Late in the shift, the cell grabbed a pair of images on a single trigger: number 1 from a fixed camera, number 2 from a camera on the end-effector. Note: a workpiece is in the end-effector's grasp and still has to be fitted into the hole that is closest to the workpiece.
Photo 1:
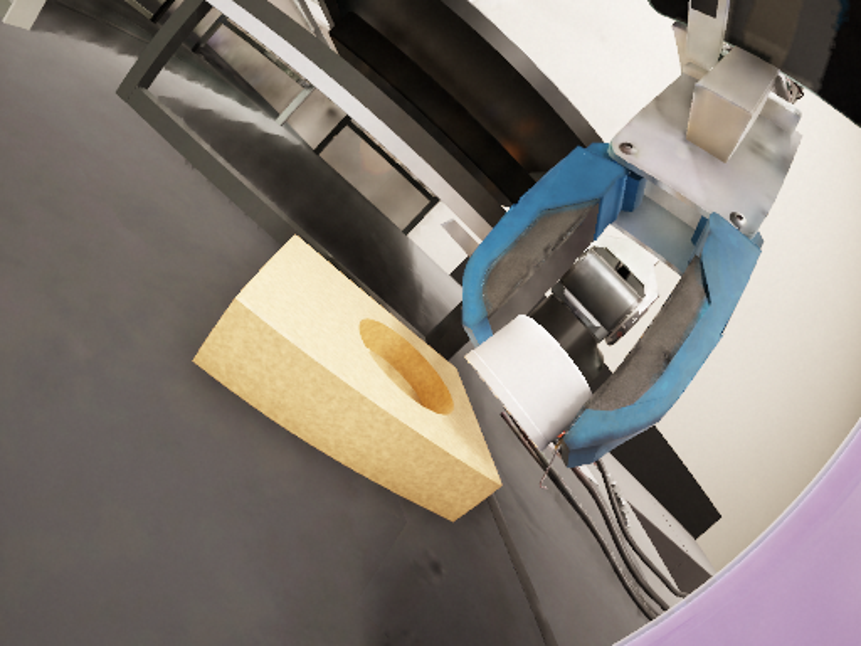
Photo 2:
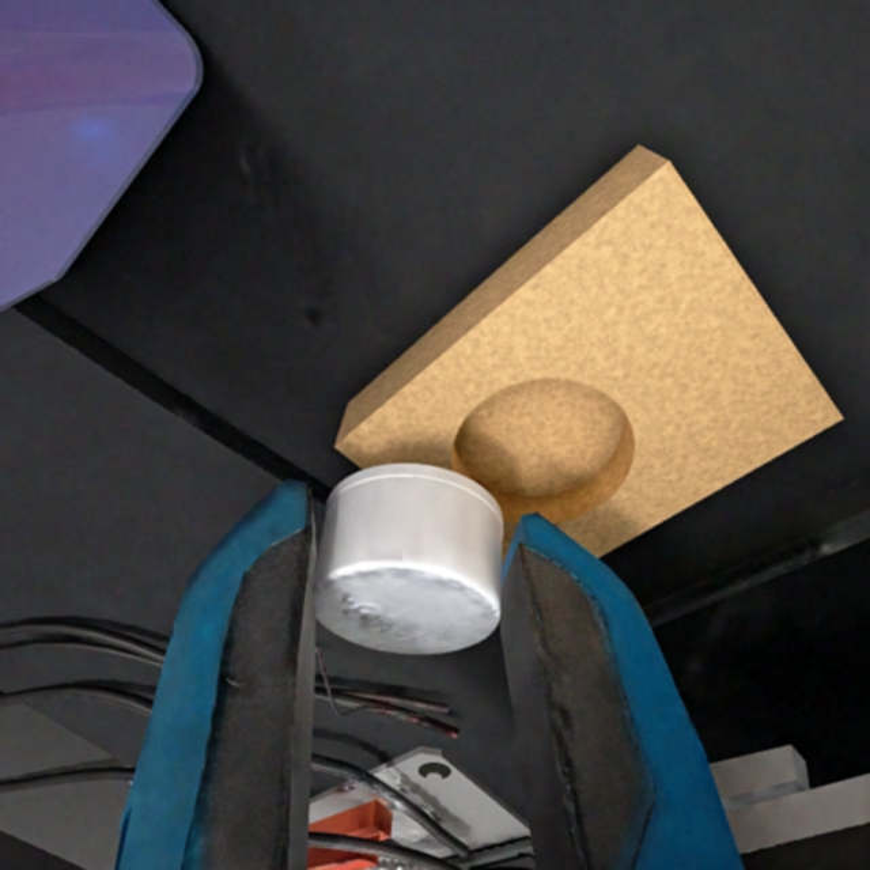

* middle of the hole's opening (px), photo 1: (408, 364)
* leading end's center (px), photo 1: (502, 404)
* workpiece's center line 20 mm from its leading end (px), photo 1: (549, 366)
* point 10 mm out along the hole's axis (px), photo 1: (428, 344)
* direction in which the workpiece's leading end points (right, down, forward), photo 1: [-0.78, 0.62, 0.00]
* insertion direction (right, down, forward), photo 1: [-0.70, 0.69, 0.19]
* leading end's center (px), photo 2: (414, 520)
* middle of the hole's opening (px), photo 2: (542, 457)
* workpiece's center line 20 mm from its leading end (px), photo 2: (405, 600)
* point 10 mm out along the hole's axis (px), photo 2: (547, 483)
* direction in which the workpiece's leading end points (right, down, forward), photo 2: [0.07, -0.72, 0.69]
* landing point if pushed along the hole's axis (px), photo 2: (418, 482)
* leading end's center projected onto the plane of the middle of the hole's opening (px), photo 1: (471, 431)
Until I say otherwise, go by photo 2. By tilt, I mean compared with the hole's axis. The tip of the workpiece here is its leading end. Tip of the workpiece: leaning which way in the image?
Right
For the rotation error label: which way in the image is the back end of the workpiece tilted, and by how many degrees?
Left, 3°
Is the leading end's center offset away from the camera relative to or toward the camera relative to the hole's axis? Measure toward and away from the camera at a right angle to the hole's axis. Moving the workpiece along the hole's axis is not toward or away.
away
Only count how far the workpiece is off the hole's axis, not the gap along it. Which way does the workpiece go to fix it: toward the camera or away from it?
Toward the camera, 6.1 mm.
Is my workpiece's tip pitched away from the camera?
No.
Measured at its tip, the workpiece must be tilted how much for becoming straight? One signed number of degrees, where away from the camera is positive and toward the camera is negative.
+12°
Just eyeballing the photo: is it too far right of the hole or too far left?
It's too far left.
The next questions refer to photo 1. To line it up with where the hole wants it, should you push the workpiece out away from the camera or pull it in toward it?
Pull in
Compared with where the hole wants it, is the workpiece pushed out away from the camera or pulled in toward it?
Pushed out
